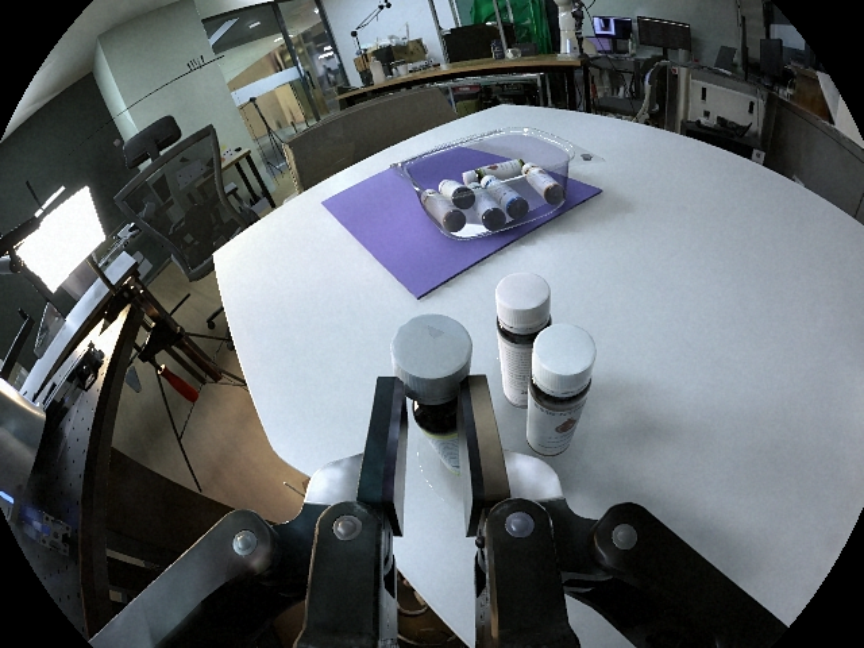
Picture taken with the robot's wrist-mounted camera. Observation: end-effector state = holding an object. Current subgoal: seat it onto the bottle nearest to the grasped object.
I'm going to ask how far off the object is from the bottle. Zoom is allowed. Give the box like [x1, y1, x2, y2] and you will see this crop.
[340, 310, 480, 450]
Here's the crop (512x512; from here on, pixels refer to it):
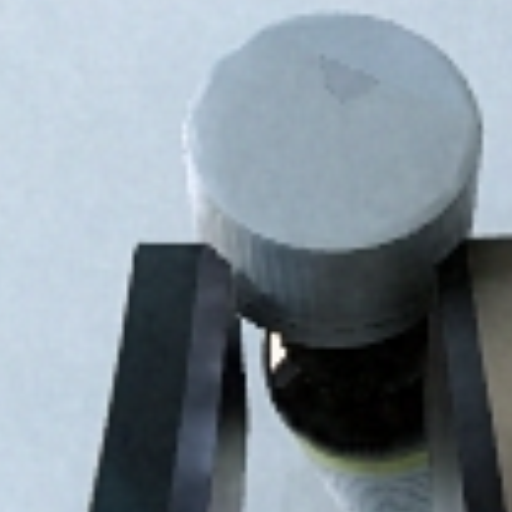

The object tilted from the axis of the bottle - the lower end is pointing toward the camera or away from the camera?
Away

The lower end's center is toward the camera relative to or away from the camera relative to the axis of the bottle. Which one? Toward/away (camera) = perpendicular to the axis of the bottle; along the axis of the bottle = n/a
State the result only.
Toward

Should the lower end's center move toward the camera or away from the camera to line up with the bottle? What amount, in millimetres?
3.6 mm away

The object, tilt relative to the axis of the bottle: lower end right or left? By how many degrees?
12° left

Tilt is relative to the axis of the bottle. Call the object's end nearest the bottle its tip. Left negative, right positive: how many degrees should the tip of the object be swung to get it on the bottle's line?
12°

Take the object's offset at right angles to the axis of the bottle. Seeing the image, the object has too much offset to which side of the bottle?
The right
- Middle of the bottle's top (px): (355, 297)
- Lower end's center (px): (333, 226)
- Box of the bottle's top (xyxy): [271, 224, 441, 375]
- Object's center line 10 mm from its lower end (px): (333, 152)
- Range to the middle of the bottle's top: 10.9 cm
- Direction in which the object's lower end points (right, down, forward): [0.00, 0.65, 0.76]
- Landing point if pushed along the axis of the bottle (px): (376, 325)
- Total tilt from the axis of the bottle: 13°
